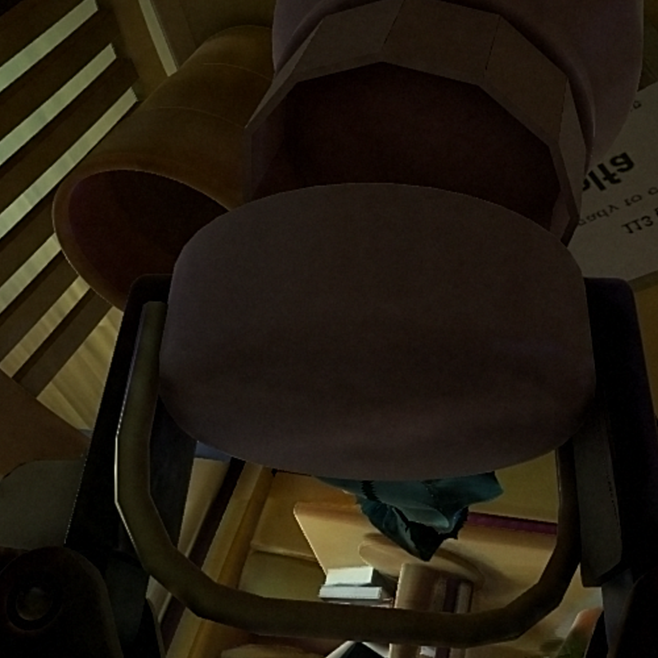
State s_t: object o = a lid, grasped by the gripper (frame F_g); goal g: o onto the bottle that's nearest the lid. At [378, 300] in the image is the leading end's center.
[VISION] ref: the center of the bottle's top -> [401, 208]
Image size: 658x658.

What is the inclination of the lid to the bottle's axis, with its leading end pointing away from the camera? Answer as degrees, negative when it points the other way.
-11
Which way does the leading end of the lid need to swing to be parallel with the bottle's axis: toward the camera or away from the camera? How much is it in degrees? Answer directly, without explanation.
away, 11°
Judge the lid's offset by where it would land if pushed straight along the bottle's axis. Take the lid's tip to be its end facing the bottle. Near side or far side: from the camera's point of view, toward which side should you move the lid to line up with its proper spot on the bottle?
Near side
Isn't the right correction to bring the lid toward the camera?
Yes
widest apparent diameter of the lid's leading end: 409 px
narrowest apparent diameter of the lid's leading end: 198 px
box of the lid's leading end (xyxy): [175, 179, 583, 377]
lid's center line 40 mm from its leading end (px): [368, 589]
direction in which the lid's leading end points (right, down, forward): [0.03, -0.86, 0.51]
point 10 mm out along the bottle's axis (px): [386, 252]
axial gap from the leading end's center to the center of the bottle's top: 14 mm
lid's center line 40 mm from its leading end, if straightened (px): [294, 556]
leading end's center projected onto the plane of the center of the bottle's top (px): [398, 239]
